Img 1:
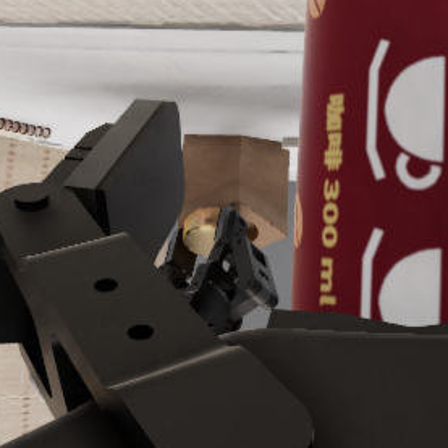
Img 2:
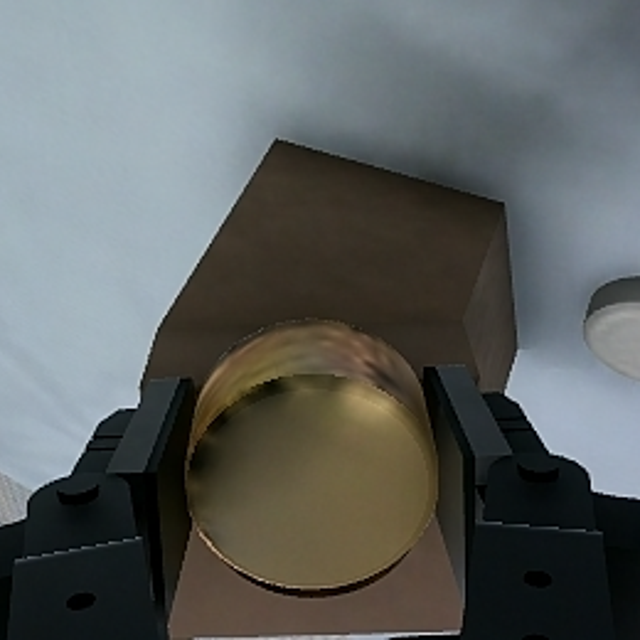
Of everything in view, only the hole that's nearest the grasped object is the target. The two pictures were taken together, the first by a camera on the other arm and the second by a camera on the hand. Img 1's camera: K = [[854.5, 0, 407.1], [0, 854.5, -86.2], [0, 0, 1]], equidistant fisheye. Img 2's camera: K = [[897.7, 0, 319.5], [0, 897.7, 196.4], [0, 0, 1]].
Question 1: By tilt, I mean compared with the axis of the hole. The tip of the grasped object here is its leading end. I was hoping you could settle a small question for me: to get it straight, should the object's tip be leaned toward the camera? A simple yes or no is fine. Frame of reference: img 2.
Yes
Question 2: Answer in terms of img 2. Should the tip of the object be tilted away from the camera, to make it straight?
No
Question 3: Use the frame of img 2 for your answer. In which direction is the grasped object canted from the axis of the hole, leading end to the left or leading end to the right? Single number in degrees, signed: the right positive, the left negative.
-1
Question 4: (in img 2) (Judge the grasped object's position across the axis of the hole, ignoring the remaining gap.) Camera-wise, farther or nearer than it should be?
Nearer
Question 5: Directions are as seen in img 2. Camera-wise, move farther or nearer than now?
Farther
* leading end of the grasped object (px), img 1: x=211, y=223
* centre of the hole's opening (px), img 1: x=232, y=232
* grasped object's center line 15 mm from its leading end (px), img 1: x=210, y=238
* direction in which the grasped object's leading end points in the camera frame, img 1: [-0.12, -0.52, 0.84]
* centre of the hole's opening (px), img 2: x=312, y=515
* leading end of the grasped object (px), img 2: x=311, y=422
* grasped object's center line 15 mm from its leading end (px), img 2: x=312, y=476
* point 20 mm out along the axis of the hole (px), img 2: x=312, y=598
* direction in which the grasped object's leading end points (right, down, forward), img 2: [-0.02, -0.33, 0.94]
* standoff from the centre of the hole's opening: 5.5 mm
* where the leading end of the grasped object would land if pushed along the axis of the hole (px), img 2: x=311, y=404
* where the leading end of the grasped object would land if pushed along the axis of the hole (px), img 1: x=211, y=217
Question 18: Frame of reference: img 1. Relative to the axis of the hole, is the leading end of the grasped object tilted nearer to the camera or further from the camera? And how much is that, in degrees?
further, 3°
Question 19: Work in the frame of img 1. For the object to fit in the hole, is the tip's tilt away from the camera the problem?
Yes
